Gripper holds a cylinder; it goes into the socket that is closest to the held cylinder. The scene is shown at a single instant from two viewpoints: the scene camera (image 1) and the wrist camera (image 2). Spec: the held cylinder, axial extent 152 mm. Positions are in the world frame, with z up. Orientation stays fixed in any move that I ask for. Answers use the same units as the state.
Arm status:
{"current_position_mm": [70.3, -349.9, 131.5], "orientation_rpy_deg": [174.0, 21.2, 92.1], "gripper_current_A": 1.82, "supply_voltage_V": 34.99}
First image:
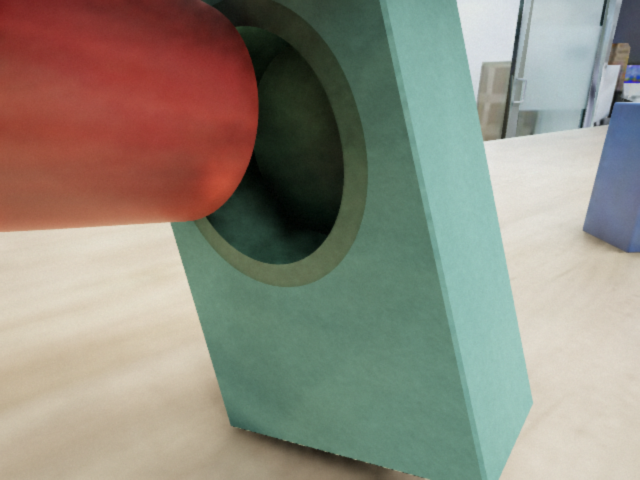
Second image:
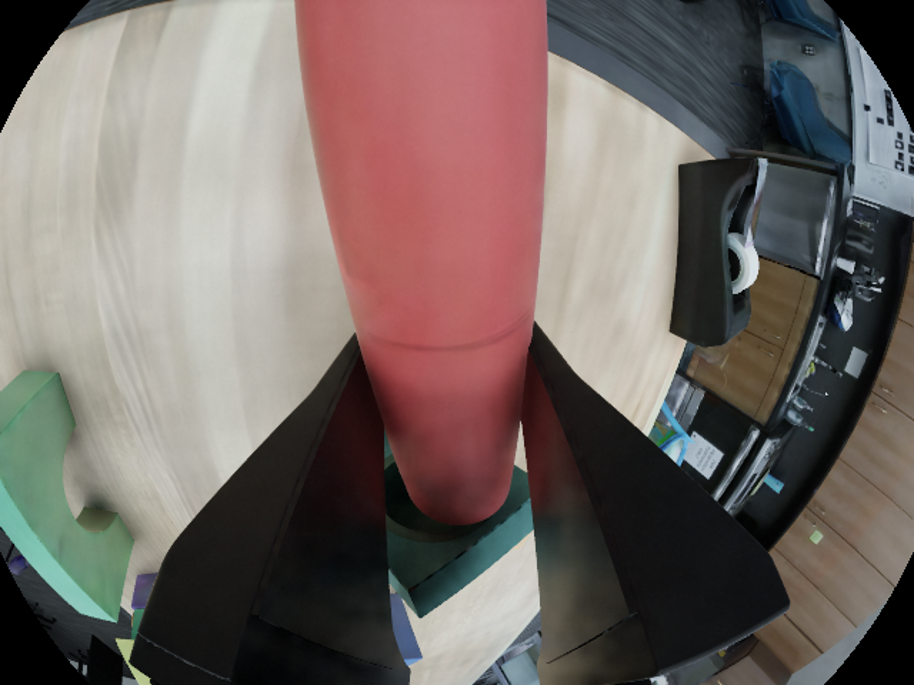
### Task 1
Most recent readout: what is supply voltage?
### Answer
34.99 V
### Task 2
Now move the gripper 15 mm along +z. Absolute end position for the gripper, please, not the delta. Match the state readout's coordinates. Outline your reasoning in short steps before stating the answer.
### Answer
Now at [70.3, -349.9, 131.5]
Move by [0.0, 0.0, 15.0]
x: 70.3 + 0.0 = 70.3
y: -349.9 + 0.0 = -349.9
z: 131.5 + 15.0 = 146.5
=> [70.3, -349.9, 146.5]
